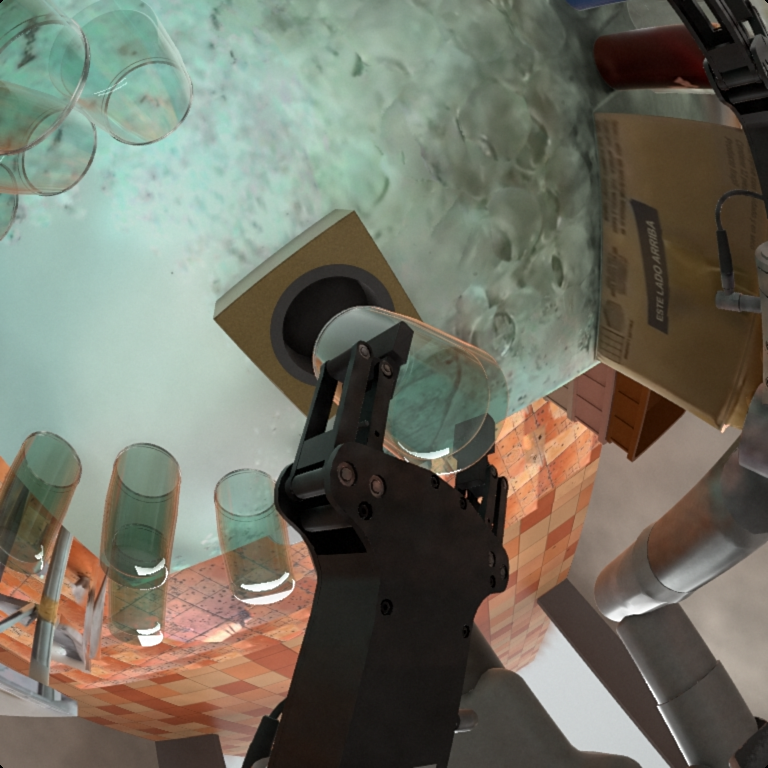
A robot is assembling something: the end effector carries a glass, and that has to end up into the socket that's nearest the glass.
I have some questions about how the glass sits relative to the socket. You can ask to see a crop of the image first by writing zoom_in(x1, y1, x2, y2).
zoom_in(150, 230, 470, 550)
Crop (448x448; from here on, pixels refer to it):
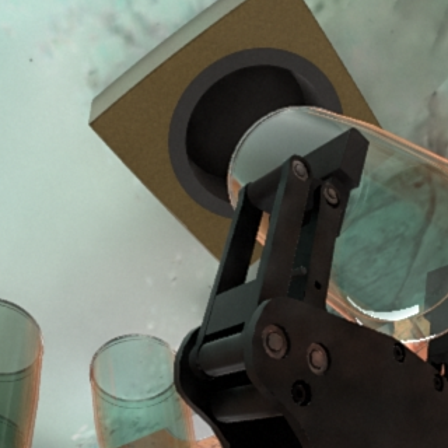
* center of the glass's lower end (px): (297, 177)
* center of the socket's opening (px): (259, 138)
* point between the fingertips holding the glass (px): (401, 222)
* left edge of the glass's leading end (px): (228, 189)
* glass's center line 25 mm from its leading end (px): (317, 189)
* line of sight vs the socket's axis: 24°
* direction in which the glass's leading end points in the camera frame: [-0.37, -0.26, 0.89]
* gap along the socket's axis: 23.3 mm
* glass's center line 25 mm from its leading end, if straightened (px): (317, 200)
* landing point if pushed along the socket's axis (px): (282, 159)

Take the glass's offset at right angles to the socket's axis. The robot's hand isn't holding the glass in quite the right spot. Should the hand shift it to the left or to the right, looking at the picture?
It should shift it to the left.

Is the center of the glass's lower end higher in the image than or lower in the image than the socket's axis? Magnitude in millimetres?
12.7 mm lower

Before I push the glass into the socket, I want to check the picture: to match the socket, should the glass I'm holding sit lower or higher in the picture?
higher

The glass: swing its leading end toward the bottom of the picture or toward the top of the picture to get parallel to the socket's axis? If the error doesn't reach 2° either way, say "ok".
up

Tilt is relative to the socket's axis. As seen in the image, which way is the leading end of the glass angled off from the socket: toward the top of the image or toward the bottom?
bottom
